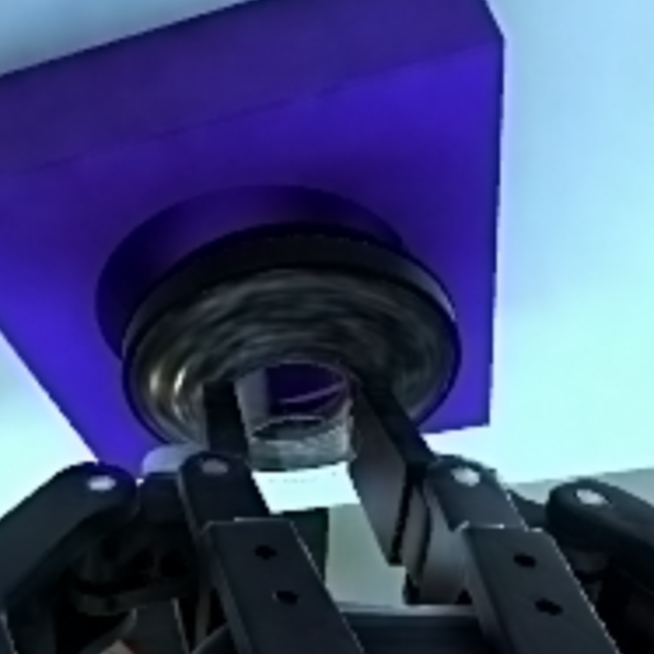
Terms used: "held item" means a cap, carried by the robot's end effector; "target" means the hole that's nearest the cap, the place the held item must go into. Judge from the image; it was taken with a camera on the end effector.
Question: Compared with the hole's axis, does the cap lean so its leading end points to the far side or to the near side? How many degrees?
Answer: 1° to the far side
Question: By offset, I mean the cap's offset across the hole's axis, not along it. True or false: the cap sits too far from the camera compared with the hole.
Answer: False
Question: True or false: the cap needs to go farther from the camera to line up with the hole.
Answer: True
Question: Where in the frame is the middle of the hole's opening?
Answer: (253, 312)
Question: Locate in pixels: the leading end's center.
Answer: (282, 334)
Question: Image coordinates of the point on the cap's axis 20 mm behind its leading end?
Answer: (290, 400)
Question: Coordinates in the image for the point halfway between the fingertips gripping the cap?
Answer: (289, 421)
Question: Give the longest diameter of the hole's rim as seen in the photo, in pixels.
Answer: 323
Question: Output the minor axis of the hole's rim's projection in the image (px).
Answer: 217
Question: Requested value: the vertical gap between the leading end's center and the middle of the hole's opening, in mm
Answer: 13.2
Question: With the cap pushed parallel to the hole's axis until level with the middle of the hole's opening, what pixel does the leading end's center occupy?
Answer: (278, 294)
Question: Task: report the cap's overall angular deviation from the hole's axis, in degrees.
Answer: 1
